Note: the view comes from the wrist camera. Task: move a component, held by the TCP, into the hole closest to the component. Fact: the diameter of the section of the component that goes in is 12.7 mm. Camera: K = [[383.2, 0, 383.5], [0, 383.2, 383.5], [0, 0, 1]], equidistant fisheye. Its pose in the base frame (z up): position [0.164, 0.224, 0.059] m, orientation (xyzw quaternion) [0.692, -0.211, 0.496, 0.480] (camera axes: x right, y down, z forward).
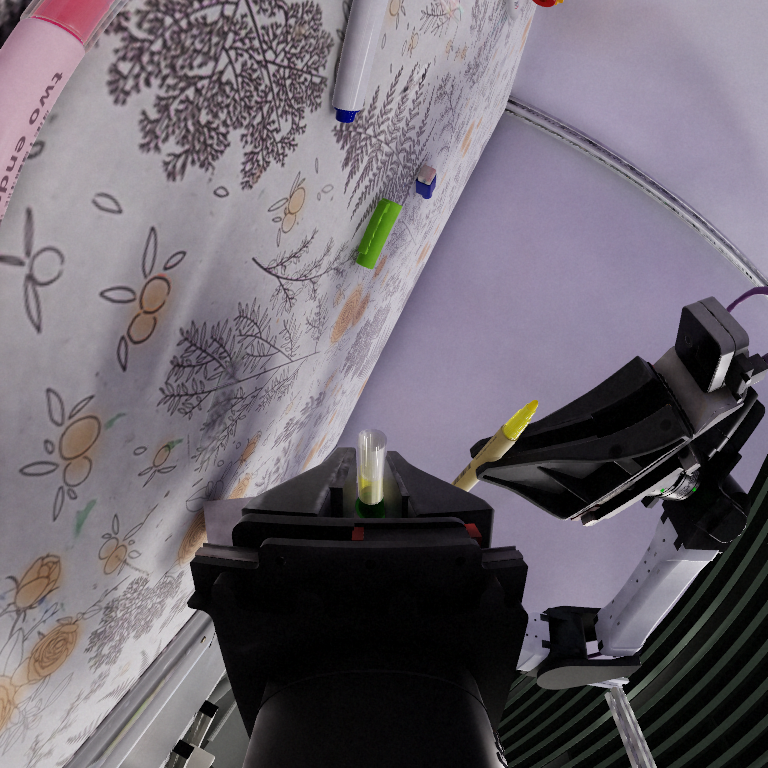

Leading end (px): (370, 494)
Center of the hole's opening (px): (372, 507)
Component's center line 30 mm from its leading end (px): (371, 454)
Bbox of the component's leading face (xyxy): [358, 484, 383, 504]
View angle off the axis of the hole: 27 degrees
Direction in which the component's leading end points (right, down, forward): [-0.03, 0.79, 0.62]
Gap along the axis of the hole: 9.5 mm
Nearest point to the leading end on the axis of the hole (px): (377, 500)
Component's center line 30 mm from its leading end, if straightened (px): (389, 465)

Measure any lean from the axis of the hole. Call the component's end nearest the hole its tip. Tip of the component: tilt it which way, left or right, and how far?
15° to the left

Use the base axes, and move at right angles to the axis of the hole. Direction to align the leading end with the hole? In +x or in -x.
-x

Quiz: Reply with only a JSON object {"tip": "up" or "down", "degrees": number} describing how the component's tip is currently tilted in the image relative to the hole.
{"tip": "down", "degrees": 10}

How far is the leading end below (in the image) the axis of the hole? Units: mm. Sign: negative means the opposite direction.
-2.7

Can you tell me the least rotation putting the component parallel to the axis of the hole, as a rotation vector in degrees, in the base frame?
[17, -5, 4]

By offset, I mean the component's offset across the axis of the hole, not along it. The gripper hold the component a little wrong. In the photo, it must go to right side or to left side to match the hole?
Right side

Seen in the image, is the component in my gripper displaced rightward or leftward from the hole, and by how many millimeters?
Leftward, 3.3 mm

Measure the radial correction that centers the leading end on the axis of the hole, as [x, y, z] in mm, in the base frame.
[-1.2, 0.3, 4.1]
